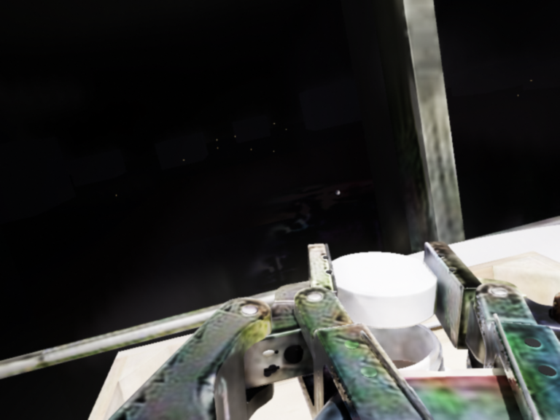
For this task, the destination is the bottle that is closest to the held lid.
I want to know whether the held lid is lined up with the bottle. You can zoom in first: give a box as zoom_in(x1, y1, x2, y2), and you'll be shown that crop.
zoom_in(280, 230, 450, 400)
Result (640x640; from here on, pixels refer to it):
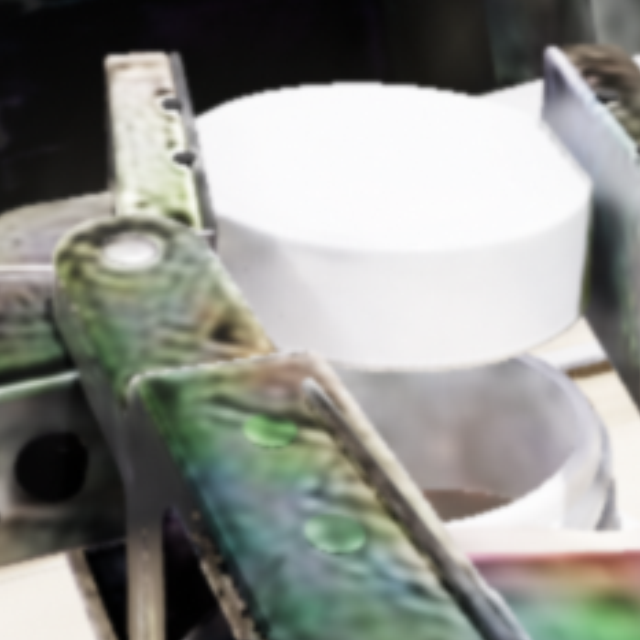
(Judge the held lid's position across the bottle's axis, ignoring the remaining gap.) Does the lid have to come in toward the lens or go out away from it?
in
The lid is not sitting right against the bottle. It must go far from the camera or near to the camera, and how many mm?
Near to the camera, by 3.3 mm.
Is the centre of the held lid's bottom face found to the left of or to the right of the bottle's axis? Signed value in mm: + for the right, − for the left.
-0.7
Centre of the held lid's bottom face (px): [373, 266]
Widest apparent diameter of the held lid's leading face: 426 px
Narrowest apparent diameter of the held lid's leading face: 188 px
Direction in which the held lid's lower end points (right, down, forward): [0.04, 0.97, 0.26]
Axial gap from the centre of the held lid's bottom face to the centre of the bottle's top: 15.4 mm
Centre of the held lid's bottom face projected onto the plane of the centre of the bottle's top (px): [396, 406]
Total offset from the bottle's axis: 3.4 mm
